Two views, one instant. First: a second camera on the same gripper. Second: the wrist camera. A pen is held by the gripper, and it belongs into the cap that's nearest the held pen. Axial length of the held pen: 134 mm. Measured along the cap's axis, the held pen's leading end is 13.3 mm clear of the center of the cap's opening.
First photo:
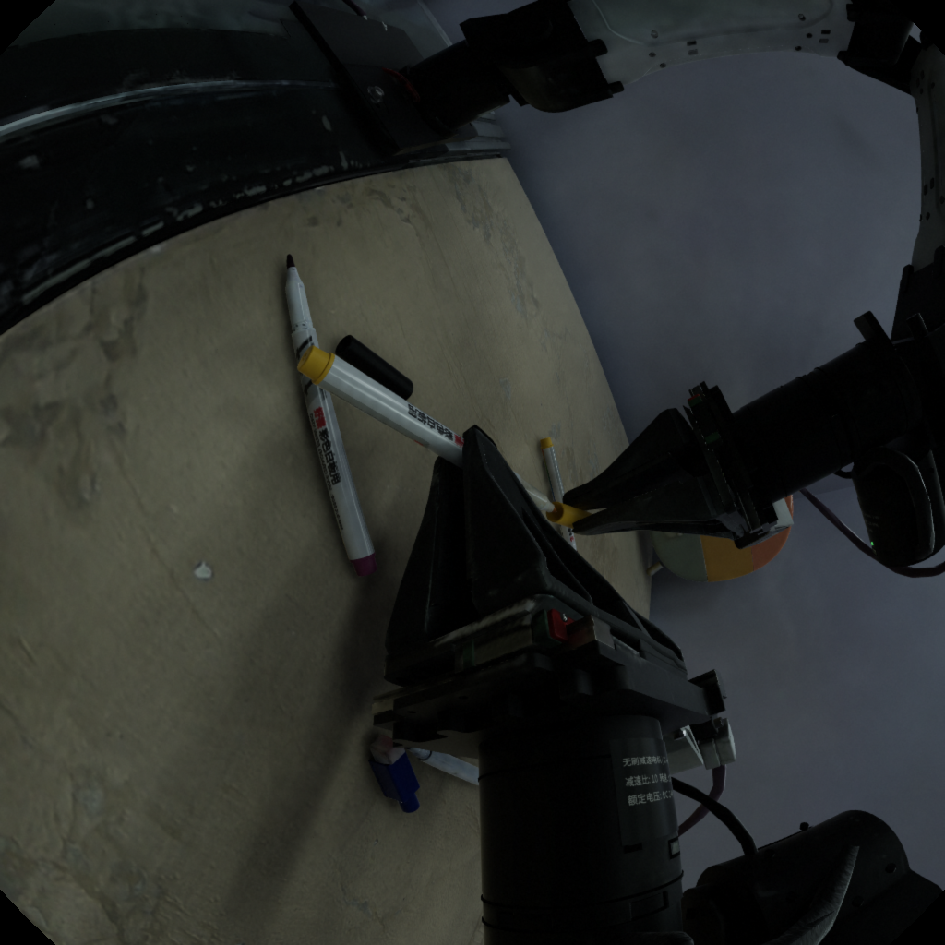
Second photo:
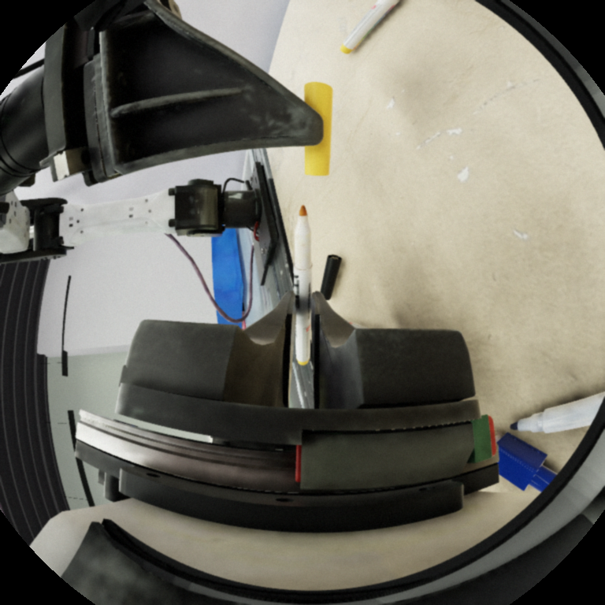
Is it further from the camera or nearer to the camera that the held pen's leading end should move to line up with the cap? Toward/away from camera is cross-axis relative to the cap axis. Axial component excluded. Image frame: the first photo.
Further

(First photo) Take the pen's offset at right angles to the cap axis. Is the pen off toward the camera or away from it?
toward

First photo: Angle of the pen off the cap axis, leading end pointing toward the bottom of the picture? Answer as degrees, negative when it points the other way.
8

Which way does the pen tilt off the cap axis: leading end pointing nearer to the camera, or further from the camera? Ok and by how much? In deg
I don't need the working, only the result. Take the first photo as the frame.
8° nearer

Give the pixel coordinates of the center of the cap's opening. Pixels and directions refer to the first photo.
(554, 511)

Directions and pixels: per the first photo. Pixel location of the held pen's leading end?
(555, 511)

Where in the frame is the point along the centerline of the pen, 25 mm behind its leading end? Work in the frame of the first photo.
(524, 492)

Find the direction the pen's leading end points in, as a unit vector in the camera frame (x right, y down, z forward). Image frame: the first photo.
[0.67, 0.40, 0.62]

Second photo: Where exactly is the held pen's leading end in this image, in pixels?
(303, 205)

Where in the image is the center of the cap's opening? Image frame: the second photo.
(317, 174)

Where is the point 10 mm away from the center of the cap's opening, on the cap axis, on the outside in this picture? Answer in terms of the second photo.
(316, 195)

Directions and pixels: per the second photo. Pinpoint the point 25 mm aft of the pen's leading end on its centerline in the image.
(303, 250)

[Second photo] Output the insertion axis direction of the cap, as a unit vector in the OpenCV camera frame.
[0.00, -0.81, -0.58]

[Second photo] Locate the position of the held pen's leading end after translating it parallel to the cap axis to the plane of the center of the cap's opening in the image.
(303, 175)

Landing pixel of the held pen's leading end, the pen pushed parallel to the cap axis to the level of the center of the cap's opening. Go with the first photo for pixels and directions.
(568, 515)
